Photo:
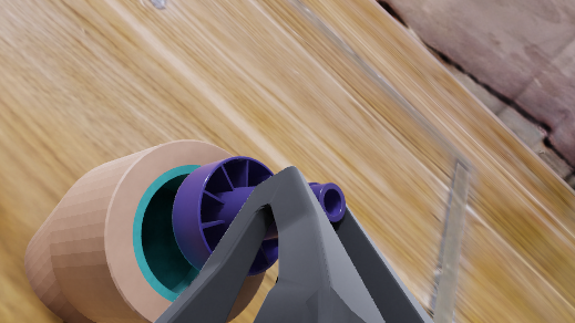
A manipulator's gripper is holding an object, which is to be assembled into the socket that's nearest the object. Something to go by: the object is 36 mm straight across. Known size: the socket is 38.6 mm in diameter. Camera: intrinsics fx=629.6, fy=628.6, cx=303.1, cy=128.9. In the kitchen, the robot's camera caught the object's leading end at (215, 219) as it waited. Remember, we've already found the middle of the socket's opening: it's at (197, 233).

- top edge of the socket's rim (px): (190, 173)
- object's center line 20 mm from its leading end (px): (257, 213)
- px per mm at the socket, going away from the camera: 2.7
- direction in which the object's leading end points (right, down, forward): [-0.72, 0.19, 0.67]
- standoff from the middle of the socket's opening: 4.1 mm
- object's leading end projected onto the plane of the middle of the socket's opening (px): (207, 220)
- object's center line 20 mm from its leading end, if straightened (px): (253, 214)
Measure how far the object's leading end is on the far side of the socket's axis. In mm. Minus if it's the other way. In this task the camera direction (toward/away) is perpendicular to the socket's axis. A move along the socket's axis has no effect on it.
4.5
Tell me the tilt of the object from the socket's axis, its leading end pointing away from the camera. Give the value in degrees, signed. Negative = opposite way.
-4.3
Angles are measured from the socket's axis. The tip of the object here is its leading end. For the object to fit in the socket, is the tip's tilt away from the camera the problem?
No
